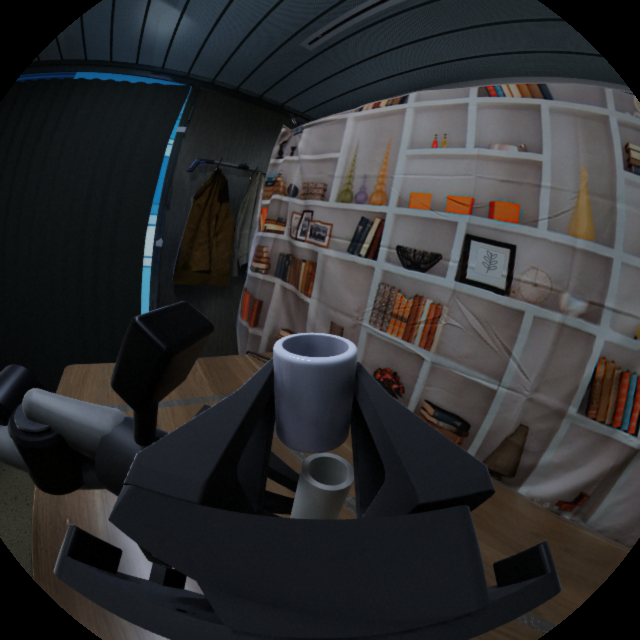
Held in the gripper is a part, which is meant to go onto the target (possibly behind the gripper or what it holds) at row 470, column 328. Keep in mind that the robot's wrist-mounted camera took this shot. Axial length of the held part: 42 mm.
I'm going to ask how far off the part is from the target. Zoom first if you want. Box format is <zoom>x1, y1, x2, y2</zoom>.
<zoom>220, 290, 470, 540</zoom>
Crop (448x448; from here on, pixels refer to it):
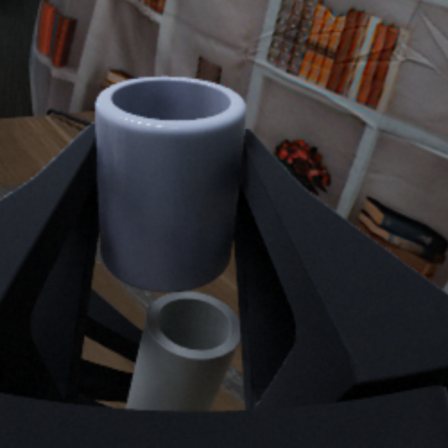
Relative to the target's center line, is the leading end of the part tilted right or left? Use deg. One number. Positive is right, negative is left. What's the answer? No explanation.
8
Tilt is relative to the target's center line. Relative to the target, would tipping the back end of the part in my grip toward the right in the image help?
Yes
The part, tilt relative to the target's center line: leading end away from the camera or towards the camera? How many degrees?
away, 2°
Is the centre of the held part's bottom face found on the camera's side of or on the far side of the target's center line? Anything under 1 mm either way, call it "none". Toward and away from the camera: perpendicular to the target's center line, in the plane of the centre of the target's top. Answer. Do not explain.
far side
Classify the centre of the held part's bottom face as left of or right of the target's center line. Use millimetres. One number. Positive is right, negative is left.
-12
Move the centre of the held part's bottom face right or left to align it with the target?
right
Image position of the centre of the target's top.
x=194, y=322
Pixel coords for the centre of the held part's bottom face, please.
x=165, y=251
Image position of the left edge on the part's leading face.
x=103, y=241
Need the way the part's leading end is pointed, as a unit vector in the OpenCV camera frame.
[-0.04, 0.97, 0.25]
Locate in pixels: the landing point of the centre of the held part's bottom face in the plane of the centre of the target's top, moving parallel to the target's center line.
x=155, y=300
